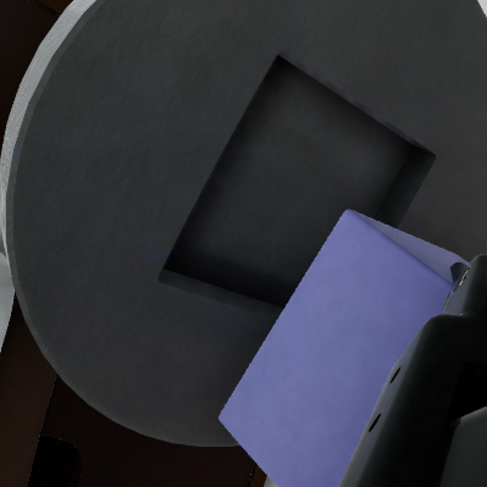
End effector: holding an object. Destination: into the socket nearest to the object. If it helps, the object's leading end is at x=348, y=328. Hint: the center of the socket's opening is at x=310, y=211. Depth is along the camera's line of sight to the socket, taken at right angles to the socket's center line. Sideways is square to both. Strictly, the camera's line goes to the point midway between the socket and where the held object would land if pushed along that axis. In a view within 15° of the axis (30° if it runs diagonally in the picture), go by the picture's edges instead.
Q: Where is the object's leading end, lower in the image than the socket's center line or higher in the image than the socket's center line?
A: Lower
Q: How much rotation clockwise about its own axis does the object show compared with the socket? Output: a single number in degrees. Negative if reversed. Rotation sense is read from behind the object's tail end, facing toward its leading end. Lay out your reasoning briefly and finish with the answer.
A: Across its leading end, its midline runs from x=292, y=414 to x=409, y=233
Matched to the socket, that would run from x=291, y=414 to x=409, y=233
So it's rolled about 1° anticlockwise
Answer: -1
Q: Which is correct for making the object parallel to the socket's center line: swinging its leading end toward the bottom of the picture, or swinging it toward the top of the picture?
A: Down
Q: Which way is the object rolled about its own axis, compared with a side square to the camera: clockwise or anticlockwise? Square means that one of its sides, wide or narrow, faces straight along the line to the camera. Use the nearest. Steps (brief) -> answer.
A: Across its leading end, its midline runs from x=292, y=414 to x=409, y=233
Square to the camera, that would run from x=273, y=411 to x=421, y=244
So it's rolled about 18° anticlockwise
Answer: Anticlockwise
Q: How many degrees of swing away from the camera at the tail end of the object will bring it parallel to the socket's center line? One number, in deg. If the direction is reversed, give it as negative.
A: -14
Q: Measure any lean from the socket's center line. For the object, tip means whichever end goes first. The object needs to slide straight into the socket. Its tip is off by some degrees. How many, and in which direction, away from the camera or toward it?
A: 14 degrees, toward the camera.
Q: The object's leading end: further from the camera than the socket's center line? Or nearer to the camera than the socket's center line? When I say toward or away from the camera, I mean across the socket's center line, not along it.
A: Further
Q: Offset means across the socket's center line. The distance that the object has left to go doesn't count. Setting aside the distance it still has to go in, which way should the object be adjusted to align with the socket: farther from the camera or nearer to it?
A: Nearer
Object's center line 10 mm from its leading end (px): x=374, y=351
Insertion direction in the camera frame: [-0.62, -0.34, 0.71]
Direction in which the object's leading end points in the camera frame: [-0.70, -0.48, 0.52]
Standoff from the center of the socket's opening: 15.1 mm
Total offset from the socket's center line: 27.9 mm
